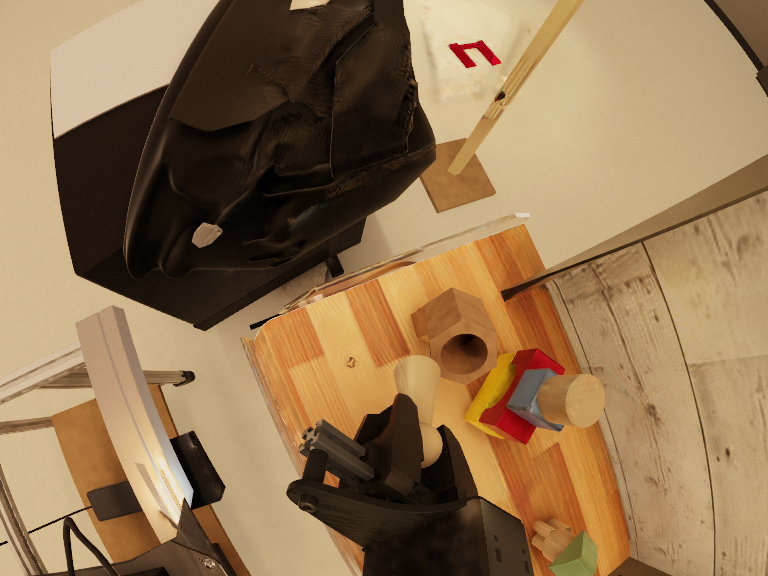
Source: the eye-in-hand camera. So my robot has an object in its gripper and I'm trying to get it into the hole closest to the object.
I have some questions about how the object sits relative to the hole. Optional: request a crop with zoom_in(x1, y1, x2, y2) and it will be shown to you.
zoom_in(250, 210, 510, 470)
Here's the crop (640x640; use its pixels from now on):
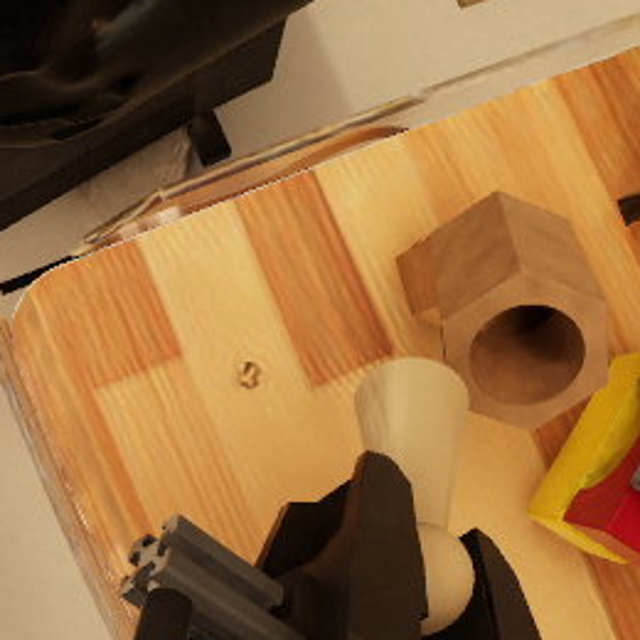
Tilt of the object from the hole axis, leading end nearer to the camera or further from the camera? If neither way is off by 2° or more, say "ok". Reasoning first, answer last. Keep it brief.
If it were straight, the object would be seen about 34° from end-on
It's seen about 39° from end-on
Its tail end leans 39 - 34 = 5° further from the camera, so its leading end points nearer to the camera
Answer: Nearer
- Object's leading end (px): (411, 402)
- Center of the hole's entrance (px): (527, 356)
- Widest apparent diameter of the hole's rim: 118 px
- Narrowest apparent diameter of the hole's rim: 99 px
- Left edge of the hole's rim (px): (468, 365)
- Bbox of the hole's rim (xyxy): [468, 304, 585, 405]
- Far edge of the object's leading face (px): (419, 444)
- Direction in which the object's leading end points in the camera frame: [0.06, -0.43, 0.90]
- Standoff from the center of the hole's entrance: 15.6 mm
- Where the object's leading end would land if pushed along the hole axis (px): (410, 363)
